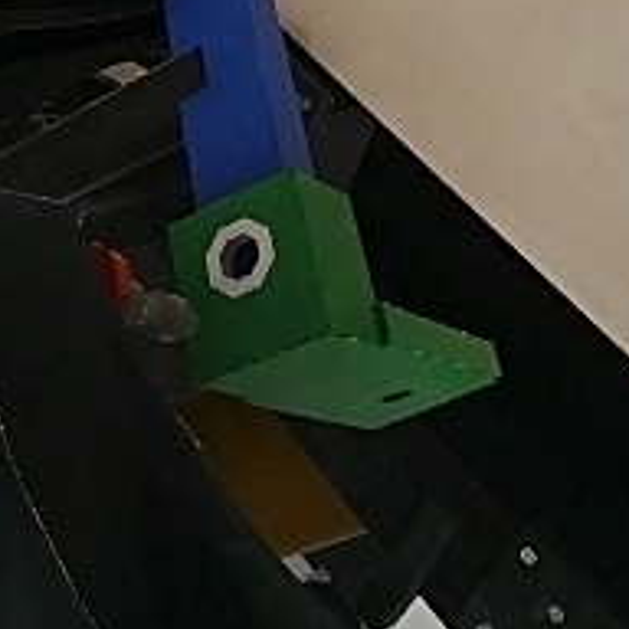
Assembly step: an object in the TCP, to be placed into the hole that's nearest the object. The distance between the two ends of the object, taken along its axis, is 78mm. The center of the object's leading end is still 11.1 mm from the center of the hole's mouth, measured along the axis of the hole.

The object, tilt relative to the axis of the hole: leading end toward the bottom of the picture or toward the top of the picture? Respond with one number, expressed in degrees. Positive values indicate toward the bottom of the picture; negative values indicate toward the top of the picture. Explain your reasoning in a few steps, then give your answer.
Leading end at x=189, y=324
10 mm back along its center line: x=141, y=308
If it were straight, that would be at x=141, y=308
The difference has a component of 0.2 px toward the bottom of the picture
At about 7.86 px/mm, that's 0.2 / 7.86 = 0.0 mm
Its back end leans asin(0.0 / 10) = 0° that way
Answer: 0

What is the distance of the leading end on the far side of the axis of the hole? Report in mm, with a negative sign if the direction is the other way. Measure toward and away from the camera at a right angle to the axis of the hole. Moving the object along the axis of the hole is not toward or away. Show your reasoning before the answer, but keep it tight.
Leading end at x=189, y=324, hole at x=239, y=257
Gap along the axis ≈ 11.1 mm
Pushed straight in, it lands at x=236, y=339
Its miss has a component of 26.8 px to the near side
Scale that way ≈ 5.73 px/mm
Offset = 26.8 / 5.73 = 4.7 mm
Answer: -4.7

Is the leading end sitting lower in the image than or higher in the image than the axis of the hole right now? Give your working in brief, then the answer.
Leading end at x=189, y=324, hole at x=239, y=257
Gap along the axis ≈ 11.1 mm
Pushed straight in, it lands at x=236, y=339
Its miss has a component of 78.0 px toward the bottom of the picture
Scale that way ≈ 7.07 px/mm
Offset = 78.0 / 7.07 = 11.0 mm
Answer: lower
